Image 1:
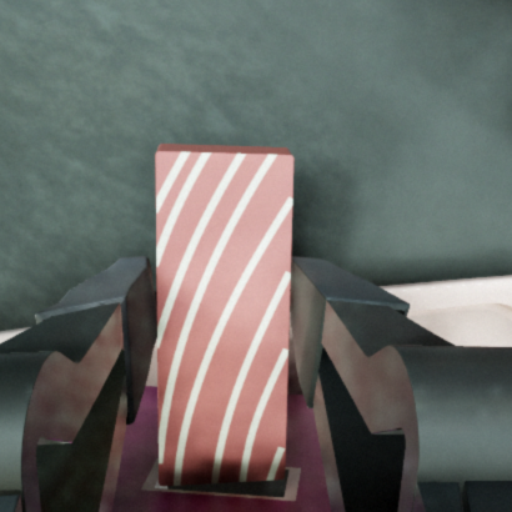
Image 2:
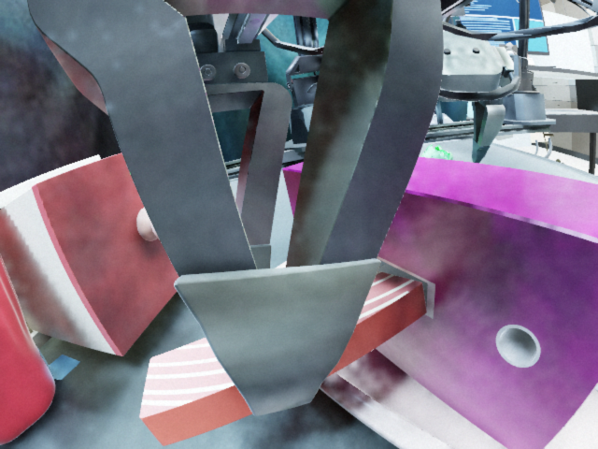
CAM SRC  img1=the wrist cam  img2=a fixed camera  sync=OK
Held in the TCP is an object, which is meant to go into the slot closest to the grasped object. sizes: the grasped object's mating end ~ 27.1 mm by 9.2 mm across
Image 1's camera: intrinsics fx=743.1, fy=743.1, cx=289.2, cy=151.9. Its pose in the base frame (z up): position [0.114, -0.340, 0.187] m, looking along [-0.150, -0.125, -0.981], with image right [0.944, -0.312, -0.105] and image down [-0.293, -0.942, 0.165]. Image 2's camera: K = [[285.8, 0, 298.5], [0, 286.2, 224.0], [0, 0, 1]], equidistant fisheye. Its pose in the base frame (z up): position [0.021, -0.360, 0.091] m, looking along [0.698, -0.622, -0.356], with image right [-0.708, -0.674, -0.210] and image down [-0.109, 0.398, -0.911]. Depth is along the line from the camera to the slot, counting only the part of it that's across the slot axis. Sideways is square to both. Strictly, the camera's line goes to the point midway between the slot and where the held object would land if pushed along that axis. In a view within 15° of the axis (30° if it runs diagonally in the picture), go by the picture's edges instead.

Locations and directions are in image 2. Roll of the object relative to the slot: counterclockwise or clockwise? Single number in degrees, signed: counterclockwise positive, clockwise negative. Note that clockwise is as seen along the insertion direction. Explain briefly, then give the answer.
Across its leading end, its midline runs from (390, 273) to (395, 300)
Matched to the slot, that would run from (392, 274) to (393, 299)
So it's rolled about 13° counterclockwise
Final answer: 13
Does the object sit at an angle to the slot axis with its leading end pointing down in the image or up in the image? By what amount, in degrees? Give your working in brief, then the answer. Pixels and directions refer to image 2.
Leading end at (393, 287)
50 mm back along its center line: (234, 367)
If it were straight, that would be at (236, 371)
The difference has a component of 4.5 px up in the image
At about 4.02 px/mm, that's 4.5 / 4.02 = 1.1 mm
Its tail end leans asin(1.1 / 50) = 1° that way, so its leading end points down in the image
Final answer: 1° down
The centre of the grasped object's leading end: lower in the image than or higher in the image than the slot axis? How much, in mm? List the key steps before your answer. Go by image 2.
Leading end at (393, 287), slot at (391, 279)
Gap along the axis ≈ 0.1 mm
Pushed straight in, it lands at (393, 286)
Its miss has a component of 7.5 px down in the image
Scale that way ≈ 3.32 px/mm
Offset = 7.5 / 3.32 = 2.3 mm
Final answer: 2.3 mm lower
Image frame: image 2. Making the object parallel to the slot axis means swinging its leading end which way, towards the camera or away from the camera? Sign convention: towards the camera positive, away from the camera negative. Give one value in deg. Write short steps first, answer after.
If it were straight, the object would be seen about 57° from end-on
It's seen about 58° from end-on
Its tail end leans 58 - 57 = 1° away from the camera, so its leading end points towards the camera
Final answer: -1
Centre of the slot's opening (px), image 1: (223, 478)
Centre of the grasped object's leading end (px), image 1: (222, 471)
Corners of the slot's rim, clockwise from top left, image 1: (166, 461), (289, 469), (284, 497), (154, 488)
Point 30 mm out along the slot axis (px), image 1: (221, 348)
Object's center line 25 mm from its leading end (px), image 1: (223, 365)
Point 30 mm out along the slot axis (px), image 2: (304, 328)
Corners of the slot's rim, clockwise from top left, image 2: (360, 250), (427, 283), (426, 312), (363, 276)
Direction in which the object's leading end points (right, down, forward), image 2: [0.88, -0.33, 0.35]
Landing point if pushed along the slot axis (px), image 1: (222, 471)
